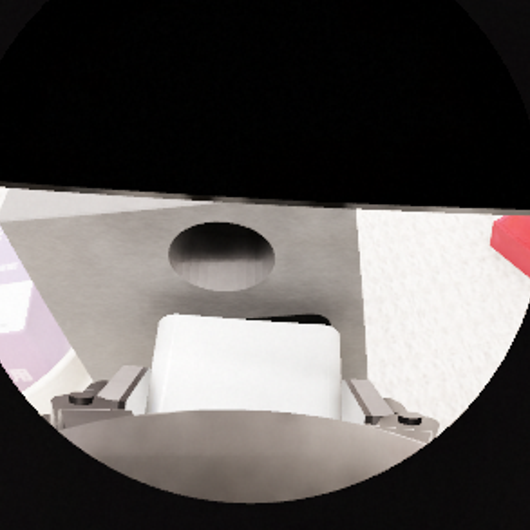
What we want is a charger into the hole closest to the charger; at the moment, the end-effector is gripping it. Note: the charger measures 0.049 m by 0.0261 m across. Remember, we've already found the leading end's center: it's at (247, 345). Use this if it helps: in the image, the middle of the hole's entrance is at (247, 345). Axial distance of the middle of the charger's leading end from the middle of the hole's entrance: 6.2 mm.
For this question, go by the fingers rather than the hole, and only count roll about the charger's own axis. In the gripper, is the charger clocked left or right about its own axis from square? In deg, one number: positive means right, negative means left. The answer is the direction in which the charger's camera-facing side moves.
1
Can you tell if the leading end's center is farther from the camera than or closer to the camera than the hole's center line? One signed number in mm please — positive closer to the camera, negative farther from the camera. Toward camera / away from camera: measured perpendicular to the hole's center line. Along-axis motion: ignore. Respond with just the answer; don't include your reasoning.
9.6
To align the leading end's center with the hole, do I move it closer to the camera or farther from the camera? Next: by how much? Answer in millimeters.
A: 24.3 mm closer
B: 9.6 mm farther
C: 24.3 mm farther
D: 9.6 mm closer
B
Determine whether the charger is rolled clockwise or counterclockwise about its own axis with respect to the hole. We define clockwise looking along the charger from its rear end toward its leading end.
Clockwise
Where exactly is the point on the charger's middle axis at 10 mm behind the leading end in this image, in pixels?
(245, 375)
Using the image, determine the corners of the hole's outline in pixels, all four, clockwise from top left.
(153, 323), (329, 312), (335, 363), (175, 372)
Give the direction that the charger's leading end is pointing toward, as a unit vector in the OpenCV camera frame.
[0.10, -0.66, 0.75]
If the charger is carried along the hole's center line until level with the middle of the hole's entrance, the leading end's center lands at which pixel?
(248, 327)
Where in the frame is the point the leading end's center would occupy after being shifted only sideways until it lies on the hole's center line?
(246, 363)
